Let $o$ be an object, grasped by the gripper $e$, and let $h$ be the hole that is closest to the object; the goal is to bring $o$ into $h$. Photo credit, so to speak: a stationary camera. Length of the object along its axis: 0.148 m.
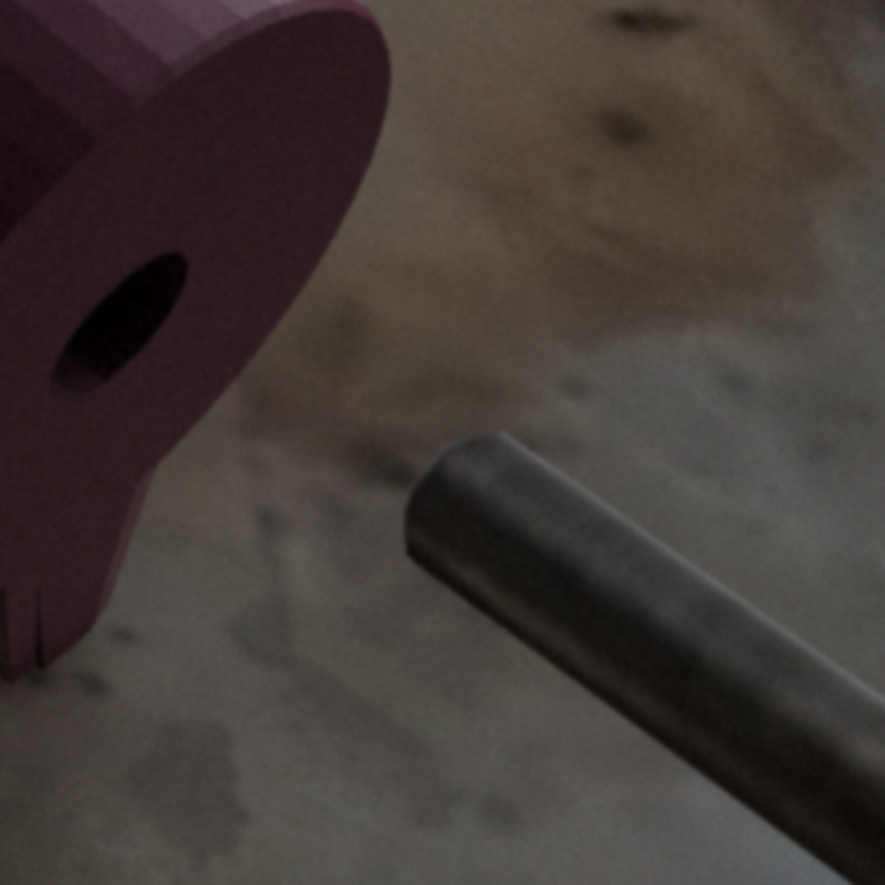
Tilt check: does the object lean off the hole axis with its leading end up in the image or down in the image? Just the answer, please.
Down

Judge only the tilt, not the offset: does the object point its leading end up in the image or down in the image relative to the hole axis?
Down

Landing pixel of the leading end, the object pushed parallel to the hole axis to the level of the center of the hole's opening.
(145, 233)

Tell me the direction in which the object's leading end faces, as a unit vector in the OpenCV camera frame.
[-0.63, -0.54, 0.56]

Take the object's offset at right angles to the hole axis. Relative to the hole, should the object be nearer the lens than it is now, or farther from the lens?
Farther

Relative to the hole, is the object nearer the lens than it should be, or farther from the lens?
Nearer

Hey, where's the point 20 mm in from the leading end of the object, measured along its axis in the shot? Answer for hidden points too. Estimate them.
(770, 736)

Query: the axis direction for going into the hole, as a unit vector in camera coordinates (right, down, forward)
[-0.66, -0.61, 0.43]

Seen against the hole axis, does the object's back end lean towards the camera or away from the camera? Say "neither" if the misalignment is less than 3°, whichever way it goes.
Towards

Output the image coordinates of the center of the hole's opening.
(119, 328)

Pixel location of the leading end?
(439, 482)

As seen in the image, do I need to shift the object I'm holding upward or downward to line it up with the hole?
downward
